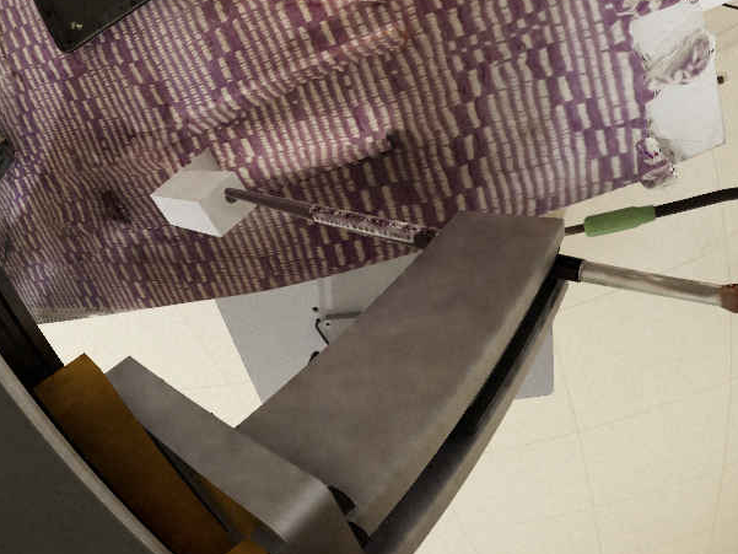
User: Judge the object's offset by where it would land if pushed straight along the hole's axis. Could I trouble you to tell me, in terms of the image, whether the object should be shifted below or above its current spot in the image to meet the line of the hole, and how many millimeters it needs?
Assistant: Below, 1.7 mm

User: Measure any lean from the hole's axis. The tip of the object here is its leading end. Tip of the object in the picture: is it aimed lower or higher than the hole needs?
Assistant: higher

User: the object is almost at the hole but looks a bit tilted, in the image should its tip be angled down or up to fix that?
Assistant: its tip should be angled down.

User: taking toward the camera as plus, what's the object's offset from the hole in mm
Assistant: +8.2 mm

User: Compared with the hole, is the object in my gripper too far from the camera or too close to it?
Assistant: It's too close to the camera.

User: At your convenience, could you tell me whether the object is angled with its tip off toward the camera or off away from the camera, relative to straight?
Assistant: Toward

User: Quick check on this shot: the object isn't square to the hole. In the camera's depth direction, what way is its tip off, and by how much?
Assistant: Toward the camera, 4°
